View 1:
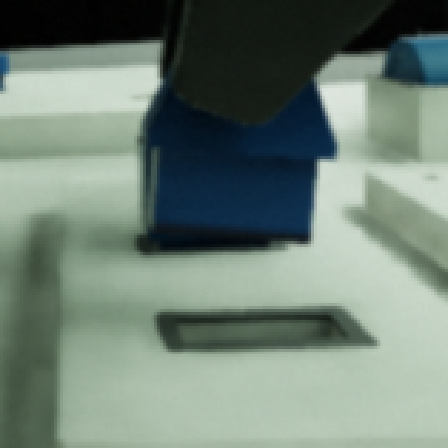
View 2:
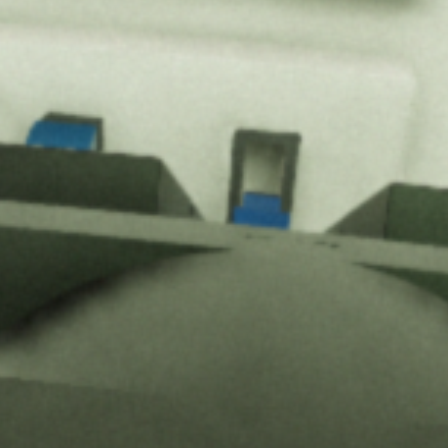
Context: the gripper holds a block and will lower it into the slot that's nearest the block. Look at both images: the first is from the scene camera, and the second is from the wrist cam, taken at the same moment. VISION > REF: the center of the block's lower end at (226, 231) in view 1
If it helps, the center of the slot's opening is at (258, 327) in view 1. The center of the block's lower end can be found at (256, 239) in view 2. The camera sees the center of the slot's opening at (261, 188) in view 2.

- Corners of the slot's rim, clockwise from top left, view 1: (173, 318), (330, 313), (350, 338), (182, 342)
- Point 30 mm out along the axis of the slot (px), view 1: (251, 83)
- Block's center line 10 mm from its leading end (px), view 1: (232, 149)
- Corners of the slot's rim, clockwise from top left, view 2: (246, 140), (287, 144), (275, 234), (236, 230)
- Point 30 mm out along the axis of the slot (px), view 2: (257, 281)
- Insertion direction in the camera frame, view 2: [0.11, -0.60, 0.80]
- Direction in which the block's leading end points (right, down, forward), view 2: [0.12, -0.50, 0.86]
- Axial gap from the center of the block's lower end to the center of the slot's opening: 12.1 mm
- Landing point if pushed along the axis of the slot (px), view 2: (258, 204)
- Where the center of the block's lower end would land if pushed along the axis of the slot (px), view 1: (229, 327)
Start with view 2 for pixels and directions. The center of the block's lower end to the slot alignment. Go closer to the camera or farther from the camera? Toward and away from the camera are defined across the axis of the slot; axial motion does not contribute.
Closer
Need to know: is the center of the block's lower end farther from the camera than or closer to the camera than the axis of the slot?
Farther
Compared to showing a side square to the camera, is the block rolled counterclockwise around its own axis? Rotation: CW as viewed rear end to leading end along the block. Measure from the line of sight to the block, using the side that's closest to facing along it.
No
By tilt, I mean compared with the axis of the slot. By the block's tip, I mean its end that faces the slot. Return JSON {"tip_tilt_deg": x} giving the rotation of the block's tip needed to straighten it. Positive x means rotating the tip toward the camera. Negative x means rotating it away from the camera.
{"tip_tilt_deg": 6}
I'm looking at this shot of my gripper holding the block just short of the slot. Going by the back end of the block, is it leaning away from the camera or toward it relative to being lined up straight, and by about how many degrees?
Toward the camera, 6°
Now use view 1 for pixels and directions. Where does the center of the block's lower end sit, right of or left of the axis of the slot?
Left
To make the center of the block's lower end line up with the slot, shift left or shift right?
Right
